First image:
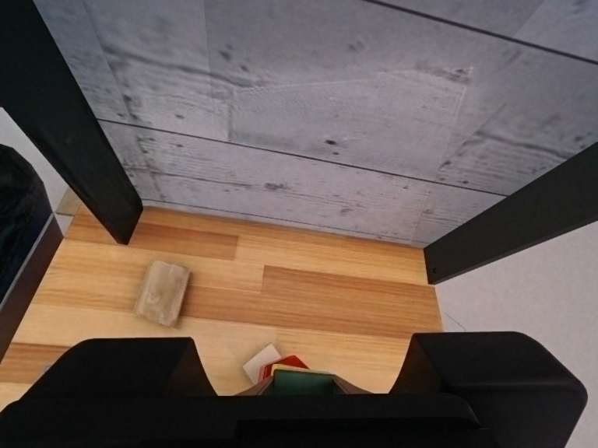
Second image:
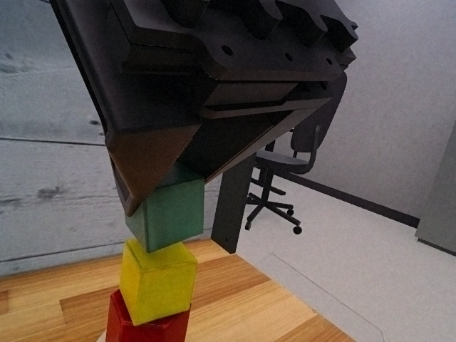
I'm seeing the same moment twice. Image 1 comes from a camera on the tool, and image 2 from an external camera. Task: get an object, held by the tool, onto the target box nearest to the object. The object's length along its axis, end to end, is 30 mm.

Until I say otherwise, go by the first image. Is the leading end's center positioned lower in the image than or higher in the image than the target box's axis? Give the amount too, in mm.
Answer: Lower, 0.2 mm
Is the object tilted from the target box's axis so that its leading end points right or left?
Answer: Right
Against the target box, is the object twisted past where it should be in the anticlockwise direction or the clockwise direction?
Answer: anticlockwise
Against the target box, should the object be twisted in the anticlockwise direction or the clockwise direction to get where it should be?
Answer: clockwise
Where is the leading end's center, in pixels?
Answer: [301, 398]
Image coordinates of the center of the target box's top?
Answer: [297, 396]
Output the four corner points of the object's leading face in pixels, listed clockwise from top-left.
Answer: [278, 366], [329, 371], [327, 433], [271, 427]
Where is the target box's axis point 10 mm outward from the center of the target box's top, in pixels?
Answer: [301, 398]
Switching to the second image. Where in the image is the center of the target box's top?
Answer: [161, 249]
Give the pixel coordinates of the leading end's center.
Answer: [164, 229]
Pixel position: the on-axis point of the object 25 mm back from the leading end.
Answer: [162, 183]
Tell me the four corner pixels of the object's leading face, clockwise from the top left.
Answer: [124, 224], [176, 209], [204, 233], [147, 255]
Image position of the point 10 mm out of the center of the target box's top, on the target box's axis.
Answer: [163, 231]
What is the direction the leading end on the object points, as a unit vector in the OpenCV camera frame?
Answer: [-0.05, 0.93, 0.36]
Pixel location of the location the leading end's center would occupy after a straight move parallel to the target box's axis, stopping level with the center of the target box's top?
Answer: [161, 249]
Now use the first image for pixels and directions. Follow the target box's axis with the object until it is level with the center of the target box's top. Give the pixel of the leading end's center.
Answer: [297, 396]
